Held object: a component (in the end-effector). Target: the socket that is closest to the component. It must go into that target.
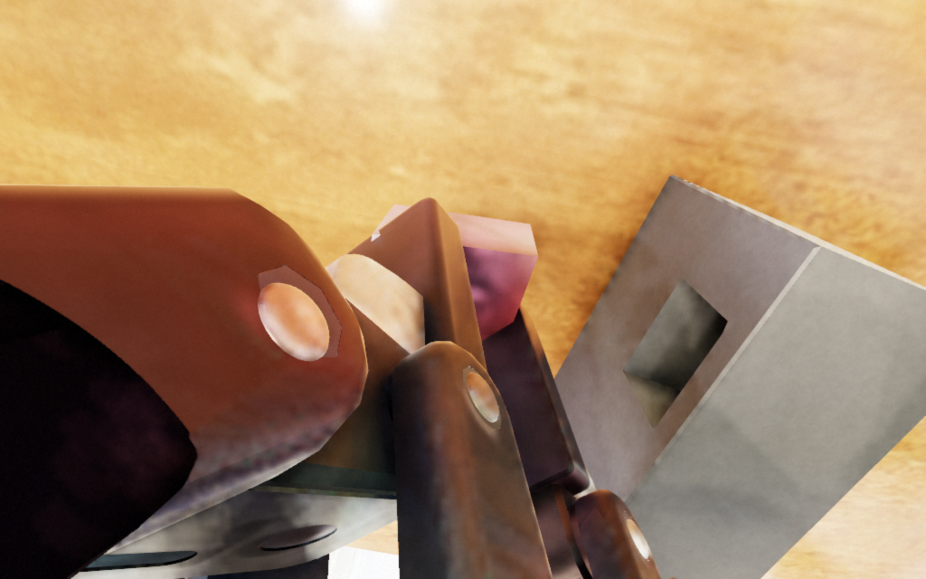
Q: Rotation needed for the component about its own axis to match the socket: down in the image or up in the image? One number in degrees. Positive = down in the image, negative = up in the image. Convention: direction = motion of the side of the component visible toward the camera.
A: -1
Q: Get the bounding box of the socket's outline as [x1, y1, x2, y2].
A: [622, 277, 729, 430]
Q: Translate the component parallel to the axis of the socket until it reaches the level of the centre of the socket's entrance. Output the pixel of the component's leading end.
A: (661, 348)
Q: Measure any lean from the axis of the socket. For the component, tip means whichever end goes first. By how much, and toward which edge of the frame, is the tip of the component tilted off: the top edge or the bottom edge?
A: 4° toward the top edge
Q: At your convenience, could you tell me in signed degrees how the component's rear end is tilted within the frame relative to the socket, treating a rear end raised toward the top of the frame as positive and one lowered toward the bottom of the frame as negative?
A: -4°
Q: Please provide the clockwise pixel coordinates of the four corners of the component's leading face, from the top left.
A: (530, 224), (538, 256), (495, 369), (494, 322)
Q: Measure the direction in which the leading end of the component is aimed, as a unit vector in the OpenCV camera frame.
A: [0.96, 0.27, 0.07]
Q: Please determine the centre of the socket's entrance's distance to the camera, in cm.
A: 10.0 cm
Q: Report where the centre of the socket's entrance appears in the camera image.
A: (668, 350)
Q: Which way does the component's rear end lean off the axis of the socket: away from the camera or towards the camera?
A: away
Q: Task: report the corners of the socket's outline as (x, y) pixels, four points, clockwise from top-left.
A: (681, 277), (729, 323), (653, 430), (622, 370)
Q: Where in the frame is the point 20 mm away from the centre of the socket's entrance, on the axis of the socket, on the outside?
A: (575, 315)
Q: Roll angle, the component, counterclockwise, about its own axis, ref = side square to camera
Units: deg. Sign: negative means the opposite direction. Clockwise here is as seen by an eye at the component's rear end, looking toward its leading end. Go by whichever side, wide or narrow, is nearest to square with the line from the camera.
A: -24
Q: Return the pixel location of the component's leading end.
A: (513, 294)
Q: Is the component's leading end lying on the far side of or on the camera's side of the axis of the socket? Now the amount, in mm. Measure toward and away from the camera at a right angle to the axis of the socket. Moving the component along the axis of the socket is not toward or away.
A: far side, 2.4 mm
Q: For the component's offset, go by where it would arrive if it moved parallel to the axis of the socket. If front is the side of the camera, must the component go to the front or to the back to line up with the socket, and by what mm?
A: To the front, 2.4 mm.
